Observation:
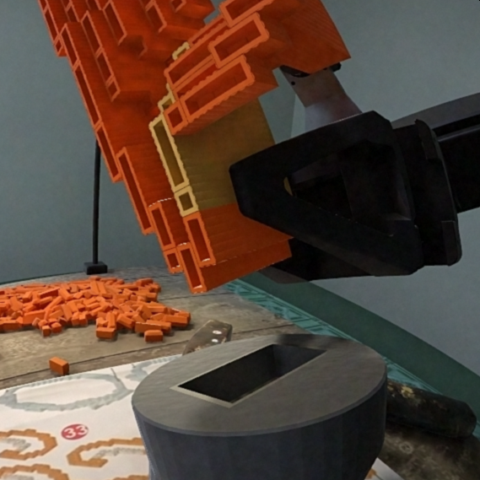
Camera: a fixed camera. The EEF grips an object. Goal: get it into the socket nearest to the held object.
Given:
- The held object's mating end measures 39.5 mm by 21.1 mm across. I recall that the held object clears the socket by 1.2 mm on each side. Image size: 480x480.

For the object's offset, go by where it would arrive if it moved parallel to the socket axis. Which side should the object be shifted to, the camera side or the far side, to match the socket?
The camera side, 10.5 mm.
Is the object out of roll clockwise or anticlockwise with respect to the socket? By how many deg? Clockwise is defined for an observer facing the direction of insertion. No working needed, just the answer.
0°
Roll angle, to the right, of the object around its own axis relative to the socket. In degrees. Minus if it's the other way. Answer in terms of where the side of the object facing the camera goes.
0
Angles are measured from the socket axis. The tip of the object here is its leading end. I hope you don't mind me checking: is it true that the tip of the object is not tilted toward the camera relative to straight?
Yes
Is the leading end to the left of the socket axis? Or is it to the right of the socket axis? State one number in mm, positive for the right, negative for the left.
+1.8
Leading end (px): [247, 272]
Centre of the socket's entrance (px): [256, 367]
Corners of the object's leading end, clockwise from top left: [191, 294], [276, 259], [292, 257], [207, 292]
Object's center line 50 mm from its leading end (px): [196, 122]
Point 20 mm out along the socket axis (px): [245, 300]
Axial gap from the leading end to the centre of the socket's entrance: 26.9 mm
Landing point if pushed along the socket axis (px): [260, 355]
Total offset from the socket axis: 10.7 mm
